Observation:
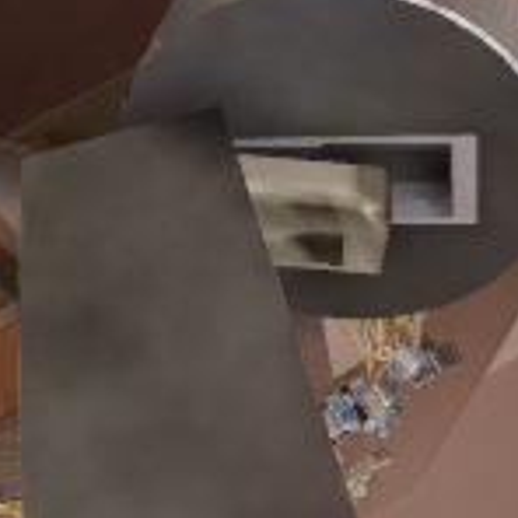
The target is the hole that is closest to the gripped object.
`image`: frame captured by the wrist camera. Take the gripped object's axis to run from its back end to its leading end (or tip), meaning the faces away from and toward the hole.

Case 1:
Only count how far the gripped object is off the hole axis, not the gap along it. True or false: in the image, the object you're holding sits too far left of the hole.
True

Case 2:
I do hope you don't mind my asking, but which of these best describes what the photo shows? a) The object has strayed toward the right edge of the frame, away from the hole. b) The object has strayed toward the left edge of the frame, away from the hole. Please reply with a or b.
b

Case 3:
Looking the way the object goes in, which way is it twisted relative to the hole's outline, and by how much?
Clockwise, 11°

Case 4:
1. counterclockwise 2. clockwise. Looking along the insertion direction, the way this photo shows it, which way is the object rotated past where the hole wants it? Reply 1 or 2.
2

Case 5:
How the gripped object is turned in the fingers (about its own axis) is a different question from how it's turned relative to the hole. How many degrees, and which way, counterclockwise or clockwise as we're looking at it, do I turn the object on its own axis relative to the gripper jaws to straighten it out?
10 degrees counterclockwise

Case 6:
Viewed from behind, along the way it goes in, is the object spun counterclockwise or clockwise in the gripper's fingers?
clockwise

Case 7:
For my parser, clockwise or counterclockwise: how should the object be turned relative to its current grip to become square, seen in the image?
counterclockwise

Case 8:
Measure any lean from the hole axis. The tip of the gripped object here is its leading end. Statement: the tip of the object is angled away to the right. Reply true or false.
false

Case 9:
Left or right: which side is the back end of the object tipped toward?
Right

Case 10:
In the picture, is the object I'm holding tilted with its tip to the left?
Yes

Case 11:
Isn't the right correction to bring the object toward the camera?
Yes

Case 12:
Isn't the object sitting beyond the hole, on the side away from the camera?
Yes

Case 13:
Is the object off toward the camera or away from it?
away
